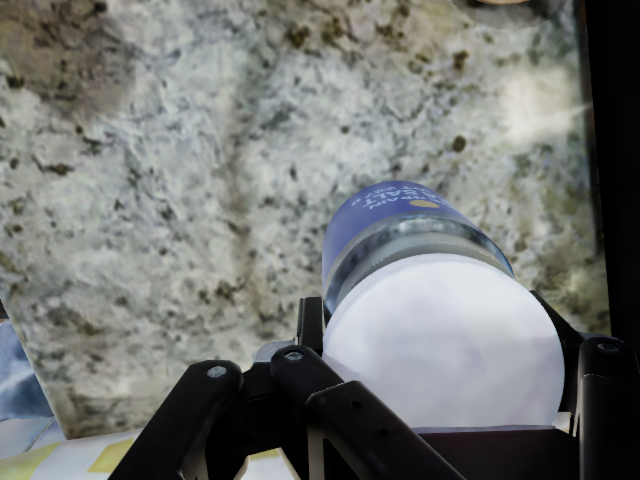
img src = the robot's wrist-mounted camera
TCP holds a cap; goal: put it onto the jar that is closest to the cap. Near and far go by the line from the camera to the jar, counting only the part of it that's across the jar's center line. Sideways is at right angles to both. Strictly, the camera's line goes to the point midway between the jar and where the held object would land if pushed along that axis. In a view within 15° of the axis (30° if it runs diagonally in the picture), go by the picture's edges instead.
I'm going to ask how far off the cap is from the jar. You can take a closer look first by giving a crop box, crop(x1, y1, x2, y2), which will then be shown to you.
crop(250, 110, 620, 480)
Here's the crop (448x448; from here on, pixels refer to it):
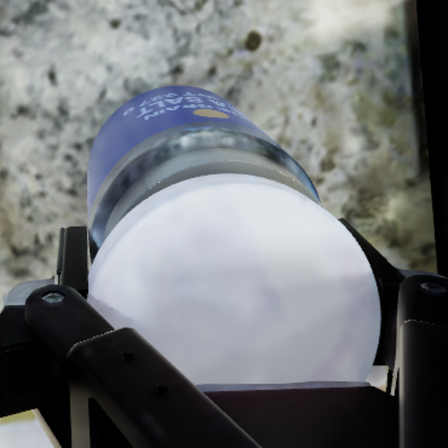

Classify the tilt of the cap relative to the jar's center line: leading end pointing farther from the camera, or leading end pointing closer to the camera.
farther

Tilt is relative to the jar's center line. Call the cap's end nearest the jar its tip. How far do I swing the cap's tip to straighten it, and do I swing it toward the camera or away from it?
8°, toward the camera

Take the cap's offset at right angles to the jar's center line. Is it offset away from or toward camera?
Away

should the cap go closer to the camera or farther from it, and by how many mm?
closer to the camera, 4.7 mm

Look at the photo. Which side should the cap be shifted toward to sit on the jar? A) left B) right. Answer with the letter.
B

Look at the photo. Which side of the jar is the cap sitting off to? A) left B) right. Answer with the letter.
A

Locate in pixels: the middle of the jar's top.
[220, 272]

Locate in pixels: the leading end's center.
[221, 310]

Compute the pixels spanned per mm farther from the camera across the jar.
3.6

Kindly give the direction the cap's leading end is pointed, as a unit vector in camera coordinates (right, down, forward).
[0.00, -0.14, 0.99]

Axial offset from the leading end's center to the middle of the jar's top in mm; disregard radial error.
8.2 mm

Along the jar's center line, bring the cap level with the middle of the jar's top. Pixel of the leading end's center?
[213, 292]

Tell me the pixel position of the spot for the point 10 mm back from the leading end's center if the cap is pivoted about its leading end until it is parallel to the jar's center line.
[232, 334]
